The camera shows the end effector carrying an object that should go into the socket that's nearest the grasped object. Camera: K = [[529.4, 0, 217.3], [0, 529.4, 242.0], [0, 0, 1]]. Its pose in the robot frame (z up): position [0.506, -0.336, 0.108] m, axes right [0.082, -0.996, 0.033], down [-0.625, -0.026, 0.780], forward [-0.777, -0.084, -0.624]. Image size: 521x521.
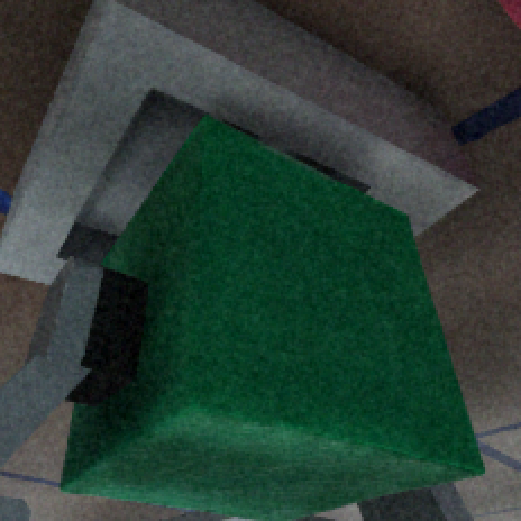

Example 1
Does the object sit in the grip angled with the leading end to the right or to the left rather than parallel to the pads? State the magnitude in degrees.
Right, 0.7°
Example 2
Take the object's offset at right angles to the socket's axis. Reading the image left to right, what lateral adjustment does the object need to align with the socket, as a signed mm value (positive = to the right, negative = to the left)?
-8.5 mm
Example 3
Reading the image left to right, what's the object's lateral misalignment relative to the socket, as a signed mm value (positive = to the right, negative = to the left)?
+8.5 mm
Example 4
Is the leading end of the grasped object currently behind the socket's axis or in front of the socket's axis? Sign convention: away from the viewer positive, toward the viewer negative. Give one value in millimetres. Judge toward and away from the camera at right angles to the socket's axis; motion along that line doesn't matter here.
-2.6
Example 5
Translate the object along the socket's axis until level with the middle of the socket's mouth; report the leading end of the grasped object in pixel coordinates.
(239, 215)
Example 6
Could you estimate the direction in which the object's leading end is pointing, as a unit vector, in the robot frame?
[-0.01, -0.08, -1.00]
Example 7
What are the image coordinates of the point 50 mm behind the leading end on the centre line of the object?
(235, 490)
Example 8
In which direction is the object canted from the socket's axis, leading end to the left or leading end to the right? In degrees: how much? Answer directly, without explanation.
Right, 4.5°
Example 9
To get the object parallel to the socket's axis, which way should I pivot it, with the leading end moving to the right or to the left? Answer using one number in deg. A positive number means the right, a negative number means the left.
-4.5
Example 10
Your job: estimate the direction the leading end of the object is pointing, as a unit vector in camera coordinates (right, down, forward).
[0.05, -0.77, 0.63]
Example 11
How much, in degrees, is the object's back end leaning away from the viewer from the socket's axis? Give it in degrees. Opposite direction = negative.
-0.8
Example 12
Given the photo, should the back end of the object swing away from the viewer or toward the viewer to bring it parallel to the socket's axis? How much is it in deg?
Away, 0.8°
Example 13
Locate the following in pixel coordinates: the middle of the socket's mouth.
(202, 224)
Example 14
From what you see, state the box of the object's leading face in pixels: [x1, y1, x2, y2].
[97, 112, 410, 325]
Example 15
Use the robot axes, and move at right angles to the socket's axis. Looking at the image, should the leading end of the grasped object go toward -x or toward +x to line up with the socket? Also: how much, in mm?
-x, 3.6 mm
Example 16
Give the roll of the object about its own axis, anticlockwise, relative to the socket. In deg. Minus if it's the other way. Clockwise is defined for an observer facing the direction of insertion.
0.2
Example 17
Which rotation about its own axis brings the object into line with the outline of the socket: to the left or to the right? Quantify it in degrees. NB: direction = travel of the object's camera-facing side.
Right, 0.2°
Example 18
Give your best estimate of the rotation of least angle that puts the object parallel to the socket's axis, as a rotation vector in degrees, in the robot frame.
[5, 0, 0]
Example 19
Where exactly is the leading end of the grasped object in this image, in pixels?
(241, 242)
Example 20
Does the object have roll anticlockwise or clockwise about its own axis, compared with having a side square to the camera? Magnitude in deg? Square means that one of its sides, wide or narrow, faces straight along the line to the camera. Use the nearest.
Clockwise, 31.5°
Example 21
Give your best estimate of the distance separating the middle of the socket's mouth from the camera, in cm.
12.2 cm
